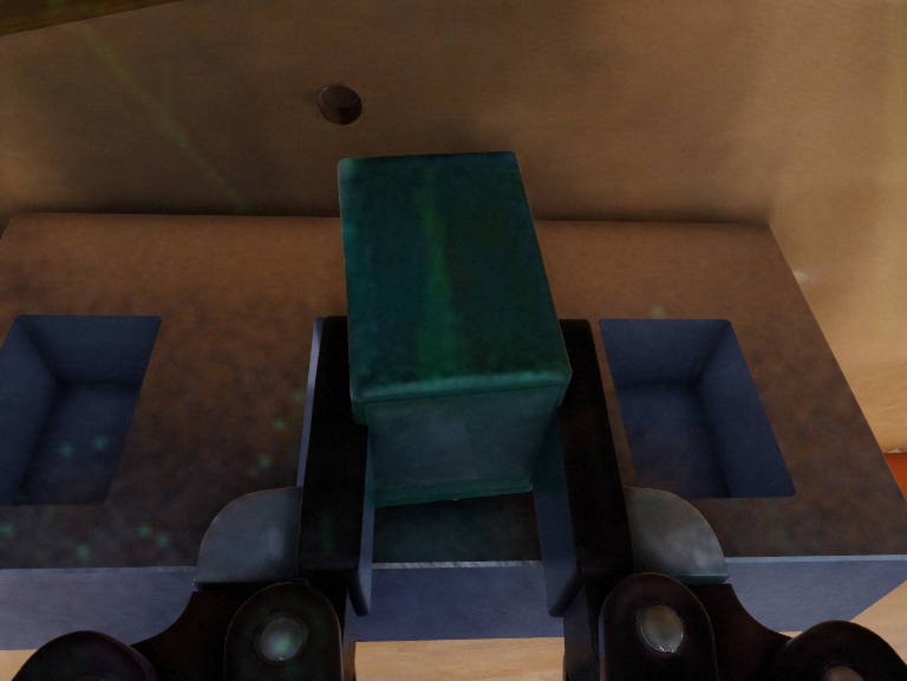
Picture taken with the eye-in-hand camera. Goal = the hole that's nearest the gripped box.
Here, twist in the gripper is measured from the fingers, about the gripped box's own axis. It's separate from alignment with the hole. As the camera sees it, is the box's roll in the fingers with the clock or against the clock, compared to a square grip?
against the clock

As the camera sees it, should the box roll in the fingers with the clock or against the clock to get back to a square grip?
with the clock

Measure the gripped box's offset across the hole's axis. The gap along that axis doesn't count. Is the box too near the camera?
Yes

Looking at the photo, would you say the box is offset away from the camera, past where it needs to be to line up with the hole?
No

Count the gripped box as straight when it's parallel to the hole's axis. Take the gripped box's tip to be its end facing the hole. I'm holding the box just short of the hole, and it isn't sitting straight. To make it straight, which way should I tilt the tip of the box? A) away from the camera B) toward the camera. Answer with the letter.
B

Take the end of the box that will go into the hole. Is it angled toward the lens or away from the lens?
Away from the lens

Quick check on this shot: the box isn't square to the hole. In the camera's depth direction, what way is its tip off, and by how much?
Away from the camera, 5°

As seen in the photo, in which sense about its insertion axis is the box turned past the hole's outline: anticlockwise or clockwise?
anticlockwise

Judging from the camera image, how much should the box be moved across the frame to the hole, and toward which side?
10.1 mm toward the left

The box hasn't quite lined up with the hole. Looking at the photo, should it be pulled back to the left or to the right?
It should be pulled back to the left.
